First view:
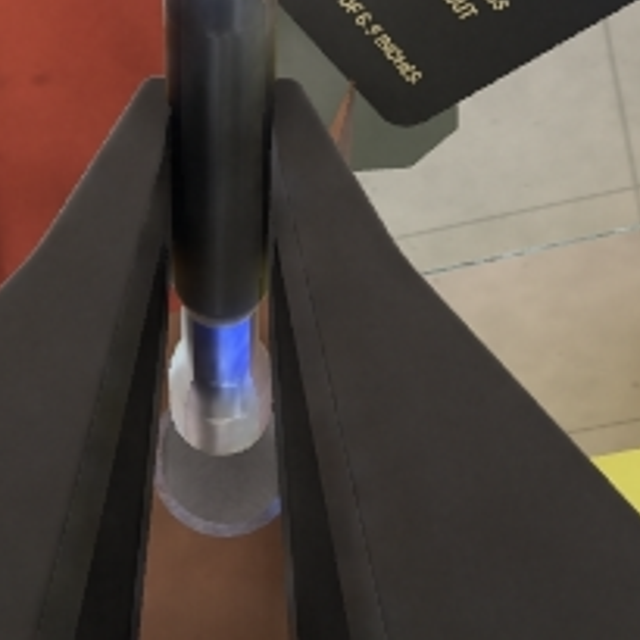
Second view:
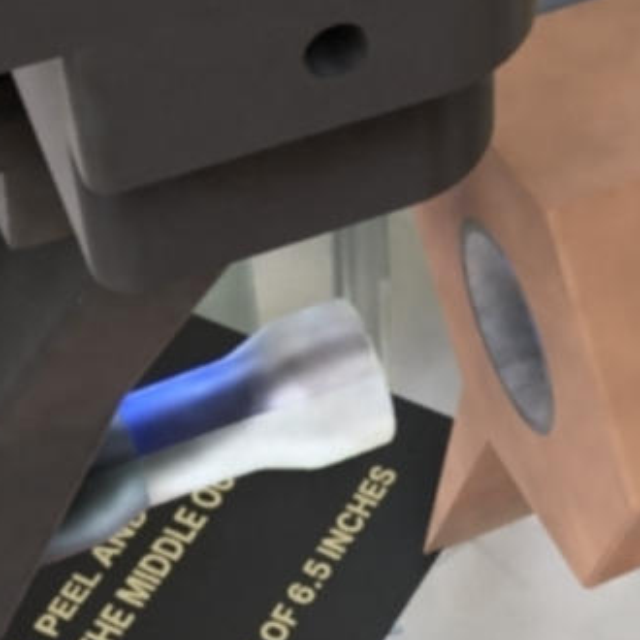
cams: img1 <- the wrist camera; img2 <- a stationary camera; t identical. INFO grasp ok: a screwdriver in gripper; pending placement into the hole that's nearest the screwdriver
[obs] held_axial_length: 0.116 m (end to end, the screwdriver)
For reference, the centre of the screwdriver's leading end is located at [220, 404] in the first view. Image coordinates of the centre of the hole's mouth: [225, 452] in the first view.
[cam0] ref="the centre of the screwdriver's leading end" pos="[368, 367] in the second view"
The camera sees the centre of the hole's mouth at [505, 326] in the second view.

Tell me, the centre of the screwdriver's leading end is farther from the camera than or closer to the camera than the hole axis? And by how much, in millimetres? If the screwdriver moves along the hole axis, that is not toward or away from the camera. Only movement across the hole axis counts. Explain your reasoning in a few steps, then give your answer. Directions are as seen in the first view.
The first view: leading end at [220, 404], hole at [225, 452]
The second view: leading end at [368, 367], hole at [505, 326]
Let g be the gap along the axis, d the offset away from the first view's camera, and s the offset to the right in the first view
s ≈ -0.5 mm
In the first view it looks 4.7 mm out along the axis: 0.51 g + 0.86 d = 4.7
In the second view it looks 11.6 mm out along the axis: 0.97 g + 0.2 d + 0.15 s = 11.6
Solving: g = 12.4 mm, d = -1.9 mm
Answer: closer, 1.9 mm
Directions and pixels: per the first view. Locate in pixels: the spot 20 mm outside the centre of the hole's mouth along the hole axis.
[225, 348]
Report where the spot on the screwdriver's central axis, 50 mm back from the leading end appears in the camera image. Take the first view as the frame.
[219, 87]
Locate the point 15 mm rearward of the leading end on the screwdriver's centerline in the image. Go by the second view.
[189, 432]
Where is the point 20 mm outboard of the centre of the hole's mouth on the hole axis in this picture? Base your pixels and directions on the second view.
[278, 409]
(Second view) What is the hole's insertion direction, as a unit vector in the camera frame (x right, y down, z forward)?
[0.89, -0.29, 0.34]
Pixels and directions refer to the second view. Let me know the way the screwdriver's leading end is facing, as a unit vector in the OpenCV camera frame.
[0.89, -0.29, 0.34]
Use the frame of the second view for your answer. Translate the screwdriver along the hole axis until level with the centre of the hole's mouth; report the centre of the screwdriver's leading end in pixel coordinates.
[507, 316]
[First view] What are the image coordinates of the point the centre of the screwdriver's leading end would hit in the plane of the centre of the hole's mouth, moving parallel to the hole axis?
[221, 468]
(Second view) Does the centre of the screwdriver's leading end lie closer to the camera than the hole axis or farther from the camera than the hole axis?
closer
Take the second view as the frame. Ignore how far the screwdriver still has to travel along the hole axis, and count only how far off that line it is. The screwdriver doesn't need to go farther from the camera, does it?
Yes, it does.
